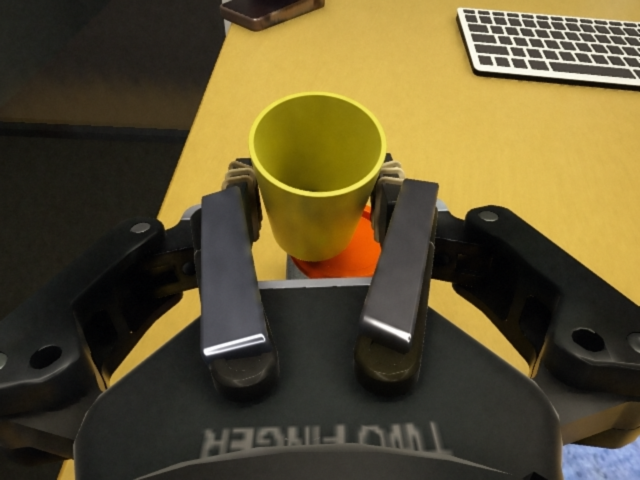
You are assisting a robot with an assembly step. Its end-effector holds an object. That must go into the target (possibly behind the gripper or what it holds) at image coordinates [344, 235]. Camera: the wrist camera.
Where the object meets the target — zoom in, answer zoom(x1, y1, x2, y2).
zoom(130, 50, 420, 340)
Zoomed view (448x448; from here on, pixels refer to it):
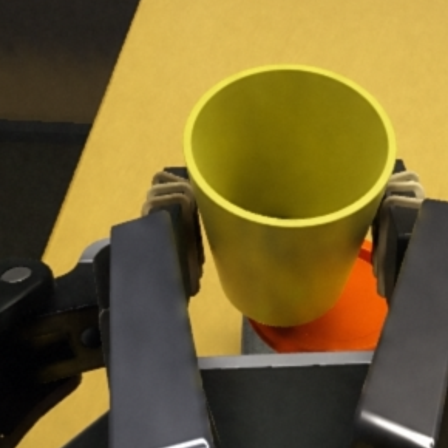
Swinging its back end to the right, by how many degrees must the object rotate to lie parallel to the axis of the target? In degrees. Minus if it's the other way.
-1
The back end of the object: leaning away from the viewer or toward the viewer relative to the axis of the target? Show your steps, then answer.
Leading end at (283, 270)
50 mm back along its center line: (289, 150)
If it were straight, that would be at (292, 115)
The difference has a component of 29.7 px toward the viewer
At about 2.6 px/mm, that's 29.7 / 2.6 = 11.4 mm
Its back end leans asin(11.4 / 50) = 13° that way, so its leading end points away from the viewer
Answer: Toward
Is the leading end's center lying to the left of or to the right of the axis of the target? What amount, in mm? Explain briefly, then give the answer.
Leading end at (283, 270), target at (332, 286)
Gap along the axis ≈ 7.8 mm
Pushed straight in, it lands at (281, 289)
Its miss has a component of 49.6 px to the left
Scale that way ≈ 3.41 px/mm
Offset = 49.6 / 3.41 = 14.5 mm
Answer: 14.5 mm left
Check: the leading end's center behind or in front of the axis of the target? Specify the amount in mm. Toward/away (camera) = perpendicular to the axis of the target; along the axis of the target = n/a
3.1 mm in front
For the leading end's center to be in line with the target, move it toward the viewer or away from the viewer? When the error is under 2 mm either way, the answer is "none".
Away
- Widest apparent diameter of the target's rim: 133 px
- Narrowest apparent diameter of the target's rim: 96 px
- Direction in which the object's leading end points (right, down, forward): [-0.04, 0.49, 0.87]
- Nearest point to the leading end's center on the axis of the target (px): (334, 267)
